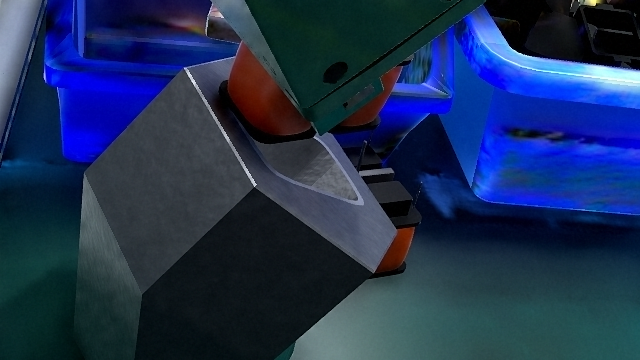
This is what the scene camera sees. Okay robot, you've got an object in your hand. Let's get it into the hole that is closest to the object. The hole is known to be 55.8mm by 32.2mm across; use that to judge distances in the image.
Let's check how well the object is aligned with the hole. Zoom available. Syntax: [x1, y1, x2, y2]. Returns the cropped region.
[80, 0, 400, 320]
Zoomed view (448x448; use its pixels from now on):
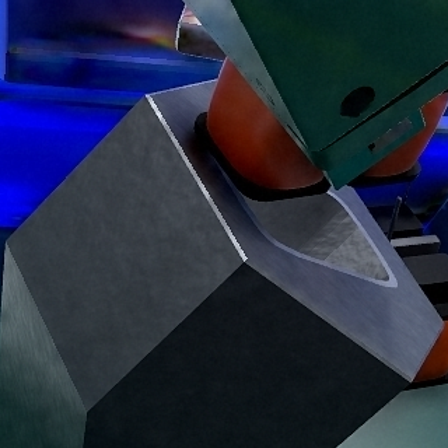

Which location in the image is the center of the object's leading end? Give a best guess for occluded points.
(309,150)

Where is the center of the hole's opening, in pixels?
(307,217)

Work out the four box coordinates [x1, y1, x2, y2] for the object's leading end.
[185, 104, 425, 204]

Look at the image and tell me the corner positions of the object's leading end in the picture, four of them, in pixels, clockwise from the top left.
(185,119), (360,104), (425,179), (249,204)

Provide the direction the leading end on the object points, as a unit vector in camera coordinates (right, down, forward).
[-0.35, 0.72, 0.60]

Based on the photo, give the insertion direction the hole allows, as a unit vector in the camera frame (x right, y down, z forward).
[-0.70, 0.65, 0.30]

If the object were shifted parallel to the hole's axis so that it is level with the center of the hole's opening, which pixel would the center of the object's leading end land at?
(273,185)

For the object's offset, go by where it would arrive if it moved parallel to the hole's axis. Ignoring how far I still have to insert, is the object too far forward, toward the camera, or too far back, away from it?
It's too far forward.

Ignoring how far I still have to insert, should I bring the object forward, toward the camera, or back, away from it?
I should bring it back.

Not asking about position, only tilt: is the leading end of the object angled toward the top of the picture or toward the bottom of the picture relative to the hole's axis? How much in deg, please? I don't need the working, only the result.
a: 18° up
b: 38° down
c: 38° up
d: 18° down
d

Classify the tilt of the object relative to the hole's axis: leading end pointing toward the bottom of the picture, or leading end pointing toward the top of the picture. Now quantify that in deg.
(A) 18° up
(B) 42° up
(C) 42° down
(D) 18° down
D

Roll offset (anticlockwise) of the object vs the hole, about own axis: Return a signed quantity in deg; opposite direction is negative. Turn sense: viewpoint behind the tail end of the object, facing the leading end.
1

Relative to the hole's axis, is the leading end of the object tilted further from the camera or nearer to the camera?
further

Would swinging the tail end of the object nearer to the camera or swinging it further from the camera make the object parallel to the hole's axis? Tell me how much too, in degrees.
20° further
